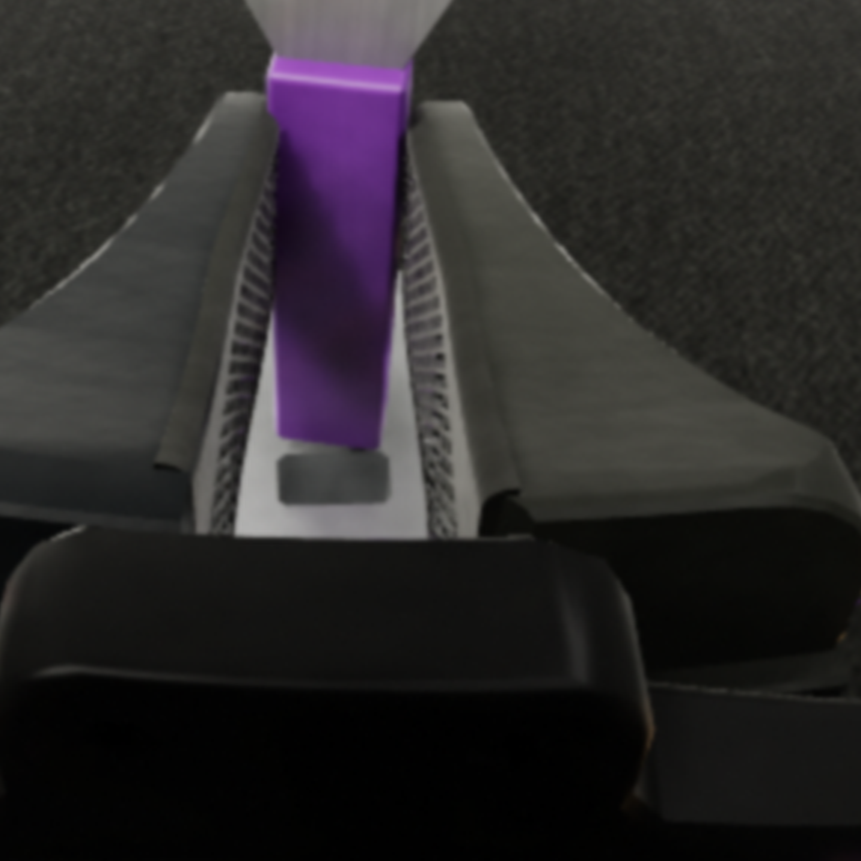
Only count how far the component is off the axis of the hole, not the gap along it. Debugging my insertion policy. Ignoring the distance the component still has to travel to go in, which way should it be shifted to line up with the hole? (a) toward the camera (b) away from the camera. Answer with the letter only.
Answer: a
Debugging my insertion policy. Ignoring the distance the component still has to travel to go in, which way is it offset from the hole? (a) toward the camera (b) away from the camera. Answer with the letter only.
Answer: b
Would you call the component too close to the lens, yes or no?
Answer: No
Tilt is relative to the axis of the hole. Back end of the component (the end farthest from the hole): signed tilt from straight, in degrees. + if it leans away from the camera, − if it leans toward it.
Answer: -4°
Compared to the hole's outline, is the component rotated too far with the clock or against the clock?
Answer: with
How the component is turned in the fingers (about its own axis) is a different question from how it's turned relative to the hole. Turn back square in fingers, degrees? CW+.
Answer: -7°
